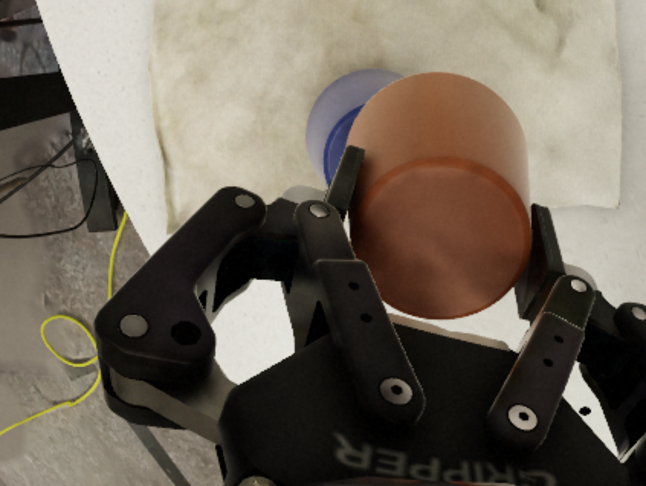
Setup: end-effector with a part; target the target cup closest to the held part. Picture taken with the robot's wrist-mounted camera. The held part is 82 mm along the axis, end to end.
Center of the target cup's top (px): (384, 162)
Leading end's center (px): (436, 162)
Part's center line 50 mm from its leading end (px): (439, 205)
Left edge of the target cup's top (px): (324, 164)
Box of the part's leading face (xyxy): [345, 71, 526, 244]
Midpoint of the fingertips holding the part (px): (442, 194)
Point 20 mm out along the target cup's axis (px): (388, 171)
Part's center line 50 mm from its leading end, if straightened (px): (461, 189)
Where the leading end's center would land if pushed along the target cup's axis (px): (433, 158)

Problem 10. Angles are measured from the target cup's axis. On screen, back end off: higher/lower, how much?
Lower, 6.5°

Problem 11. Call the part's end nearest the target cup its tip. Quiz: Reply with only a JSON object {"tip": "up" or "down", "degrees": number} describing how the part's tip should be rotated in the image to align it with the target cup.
{"tip": "down", "degrees": 6.5}

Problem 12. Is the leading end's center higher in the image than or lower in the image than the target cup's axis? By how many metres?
Higher, 0.001 m

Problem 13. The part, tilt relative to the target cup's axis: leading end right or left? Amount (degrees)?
Right, 8.9°

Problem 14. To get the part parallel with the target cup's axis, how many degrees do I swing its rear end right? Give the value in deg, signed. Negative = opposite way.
+8.9
